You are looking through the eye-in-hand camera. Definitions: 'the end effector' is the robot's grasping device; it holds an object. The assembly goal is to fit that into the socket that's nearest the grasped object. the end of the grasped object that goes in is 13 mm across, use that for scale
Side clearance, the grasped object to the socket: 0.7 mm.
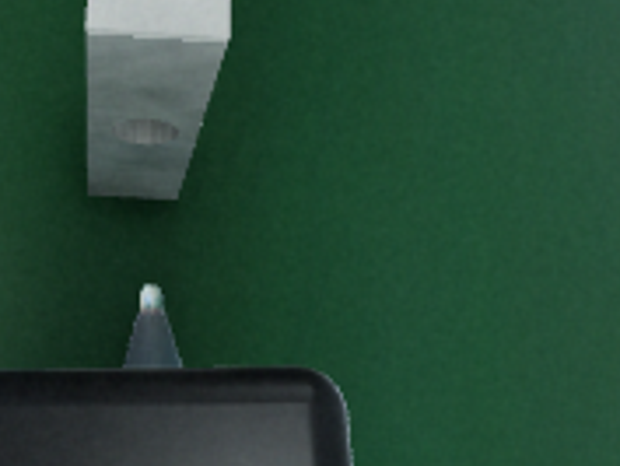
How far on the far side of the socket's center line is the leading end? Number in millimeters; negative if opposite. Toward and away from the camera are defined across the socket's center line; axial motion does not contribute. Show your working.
Leading end at (151, 286), socket at (145, 132)
Gap along the axis ≈ 33.2 mm
Pushed straight in, it lands at (156, 131)
Its miss has a component of 0.8 px nearer to the camera
Scale that way ≈ 1.75 px/mm
Offset = 0.8 / 1.75 = 0.5 mm
Answer: -0.5

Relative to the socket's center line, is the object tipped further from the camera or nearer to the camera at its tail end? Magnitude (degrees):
Further, 9°

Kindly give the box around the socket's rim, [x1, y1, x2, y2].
[111, 119, 179, 144]

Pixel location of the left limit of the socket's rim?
(110, 130)

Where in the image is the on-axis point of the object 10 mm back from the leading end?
(151, 336)

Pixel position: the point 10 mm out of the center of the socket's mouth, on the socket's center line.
(143, 176)

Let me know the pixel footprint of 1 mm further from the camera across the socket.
1.8

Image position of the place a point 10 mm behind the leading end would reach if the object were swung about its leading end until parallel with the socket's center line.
(149, 336)

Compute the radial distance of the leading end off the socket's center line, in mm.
2.3 mm
